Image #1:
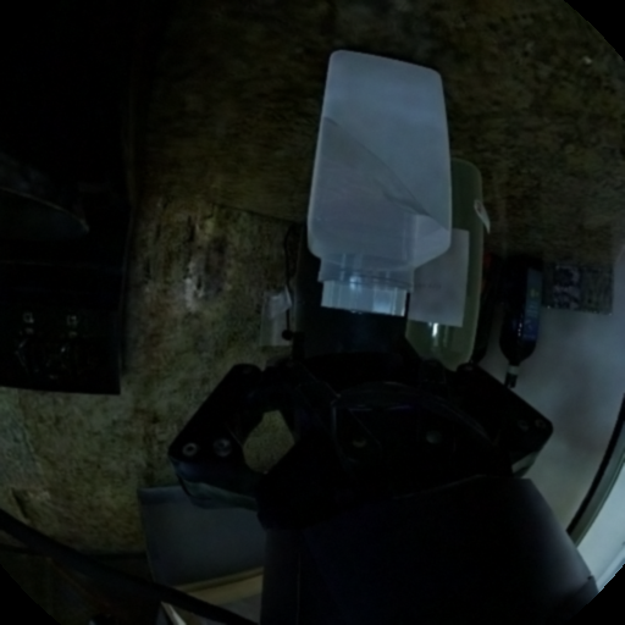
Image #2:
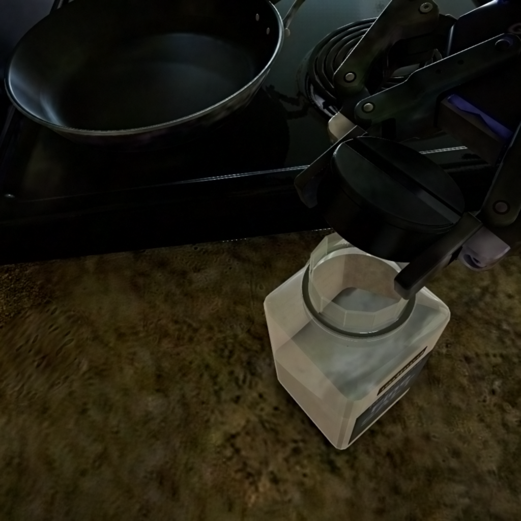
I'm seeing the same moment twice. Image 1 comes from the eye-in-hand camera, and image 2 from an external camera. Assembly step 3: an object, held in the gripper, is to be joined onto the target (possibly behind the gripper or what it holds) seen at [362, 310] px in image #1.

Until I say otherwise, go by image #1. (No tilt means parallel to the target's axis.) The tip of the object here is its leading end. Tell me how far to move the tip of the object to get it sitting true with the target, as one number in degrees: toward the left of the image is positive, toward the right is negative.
-10°
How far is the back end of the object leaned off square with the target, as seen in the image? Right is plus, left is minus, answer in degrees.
10°
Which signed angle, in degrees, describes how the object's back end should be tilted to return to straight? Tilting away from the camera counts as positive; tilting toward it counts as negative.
+20°
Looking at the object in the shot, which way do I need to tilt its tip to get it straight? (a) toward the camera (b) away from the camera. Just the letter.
a
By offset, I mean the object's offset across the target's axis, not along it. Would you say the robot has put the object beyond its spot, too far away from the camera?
No
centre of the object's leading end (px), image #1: [353, 360]
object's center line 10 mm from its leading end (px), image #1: [353, 378]
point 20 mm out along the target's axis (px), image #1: [358, 344]
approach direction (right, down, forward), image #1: [0.11, -0.99, -0.05]
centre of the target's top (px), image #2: [361, 268]
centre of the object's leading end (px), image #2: [377, 213]
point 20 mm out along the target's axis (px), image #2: [365, 242]
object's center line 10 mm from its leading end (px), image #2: [389, 195]
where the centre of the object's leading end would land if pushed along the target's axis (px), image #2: [370, 251]
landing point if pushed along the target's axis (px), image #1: [359, 310]
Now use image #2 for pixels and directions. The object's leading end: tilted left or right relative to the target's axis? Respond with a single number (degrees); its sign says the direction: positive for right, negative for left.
-18
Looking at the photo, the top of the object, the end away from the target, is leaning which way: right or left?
right
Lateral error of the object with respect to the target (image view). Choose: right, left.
Right
